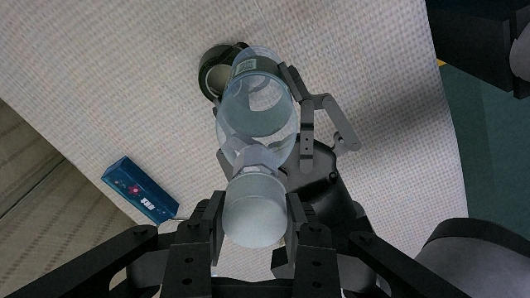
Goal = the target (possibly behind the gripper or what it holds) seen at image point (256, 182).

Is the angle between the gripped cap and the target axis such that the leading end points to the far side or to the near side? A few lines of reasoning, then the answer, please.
If it were straight, the gripped cap would be seen about 42° from end-on
It's seen about 36° from end-on
Its tail end leans 42 - 36 = 6° to the near side, so its leading end points to the far side
Answer: Far side
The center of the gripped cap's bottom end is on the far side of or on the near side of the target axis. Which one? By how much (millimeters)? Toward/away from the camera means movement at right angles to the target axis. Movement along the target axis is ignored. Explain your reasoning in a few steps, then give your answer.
Leading end at [255, 197], target at [256, 182]
Gap along the axis ≈ 7.2 mm
Pushed straight on, it lands at [255, 189]
Its miss has a component of 6.2 px to the far side
Scale that way ≈ 1.38 px/mm
Offset = 6.2 / 1.38 = 4.5 mm
Answer: Far side, 4.5 mm
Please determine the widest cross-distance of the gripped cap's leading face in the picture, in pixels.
63 px
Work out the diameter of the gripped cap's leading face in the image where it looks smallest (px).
51 px
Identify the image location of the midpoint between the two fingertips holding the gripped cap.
[255, 213]
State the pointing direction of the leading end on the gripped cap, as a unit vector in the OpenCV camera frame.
[-0.01, -0.44, 0.90]
